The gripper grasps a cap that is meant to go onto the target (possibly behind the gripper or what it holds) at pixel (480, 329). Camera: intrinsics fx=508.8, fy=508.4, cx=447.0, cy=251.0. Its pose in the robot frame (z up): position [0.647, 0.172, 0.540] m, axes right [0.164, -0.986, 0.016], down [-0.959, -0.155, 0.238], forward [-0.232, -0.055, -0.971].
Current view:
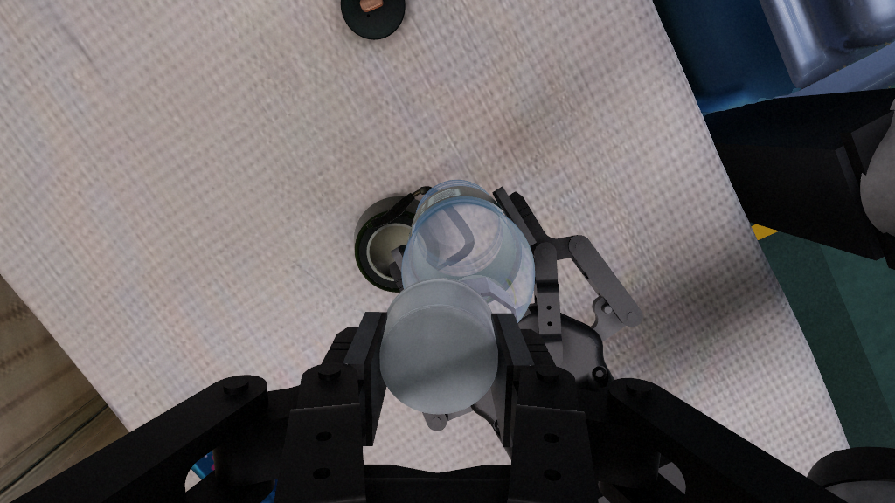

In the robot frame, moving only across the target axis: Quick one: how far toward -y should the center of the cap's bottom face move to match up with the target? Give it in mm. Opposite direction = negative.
14.8
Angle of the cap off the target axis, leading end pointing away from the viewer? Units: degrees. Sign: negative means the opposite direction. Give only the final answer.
-0.6
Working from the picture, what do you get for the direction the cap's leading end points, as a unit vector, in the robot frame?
[0.01, 0.00, -1.00]
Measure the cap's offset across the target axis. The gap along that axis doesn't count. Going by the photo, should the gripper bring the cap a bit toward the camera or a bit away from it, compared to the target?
A bit away from the camera, 7.7 mm.
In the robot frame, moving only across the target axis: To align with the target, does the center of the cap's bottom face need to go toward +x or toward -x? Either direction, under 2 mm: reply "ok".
-x
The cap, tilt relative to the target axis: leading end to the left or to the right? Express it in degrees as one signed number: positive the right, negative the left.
0.3
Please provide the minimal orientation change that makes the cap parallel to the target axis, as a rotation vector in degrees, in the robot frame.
[0, 1, 0]
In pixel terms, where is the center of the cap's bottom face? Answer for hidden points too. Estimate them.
(439, 330)
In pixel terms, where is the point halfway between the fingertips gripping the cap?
(439, 350)
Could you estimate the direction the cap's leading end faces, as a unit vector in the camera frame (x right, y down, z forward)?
[-0.01, -0.25, 0.97]
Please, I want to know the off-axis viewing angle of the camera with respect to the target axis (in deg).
22.9°
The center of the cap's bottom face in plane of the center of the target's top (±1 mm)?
No
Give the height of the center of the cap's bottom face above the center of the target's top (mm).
15.9 mm
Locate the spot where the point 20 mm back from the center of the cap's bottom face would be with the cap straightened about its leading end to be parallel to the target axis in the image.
(439, 359)
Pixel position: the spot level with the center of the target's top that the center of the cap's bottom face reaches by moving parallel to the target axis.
(439, 312)
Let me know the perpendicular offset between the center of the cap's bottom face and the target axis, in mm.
15.3 mm
